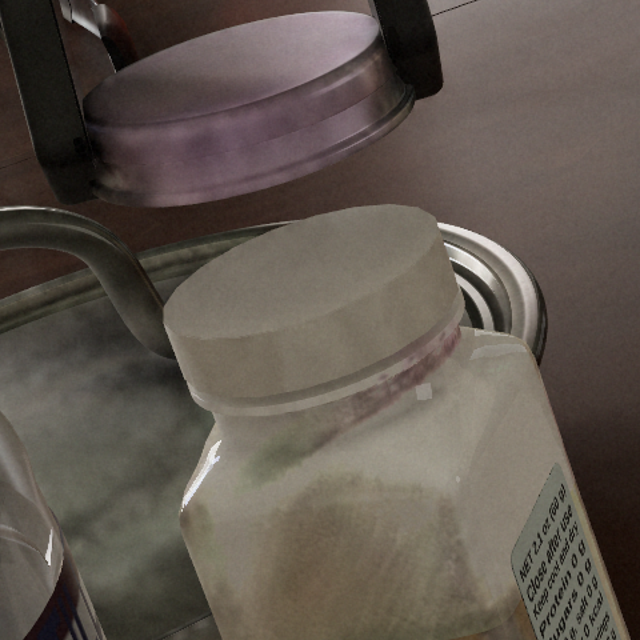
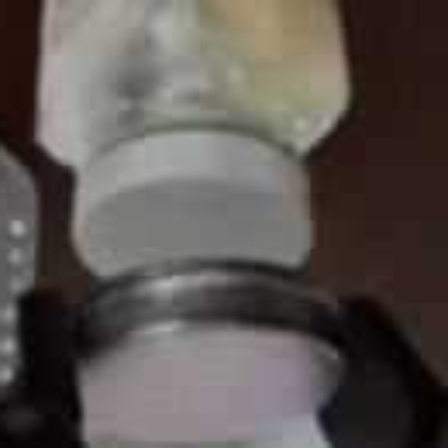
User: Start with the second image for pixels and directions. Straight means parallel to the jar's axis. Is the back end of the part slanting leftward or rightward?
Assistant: It slants rightward.

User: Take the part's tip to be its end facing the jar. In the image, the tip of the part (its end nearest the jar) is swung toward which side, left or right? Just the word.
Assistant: left

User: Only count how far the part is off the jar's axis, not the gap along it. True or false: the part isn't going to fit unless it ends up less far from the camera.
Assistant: False

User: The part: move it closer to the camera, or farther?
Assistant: Farther
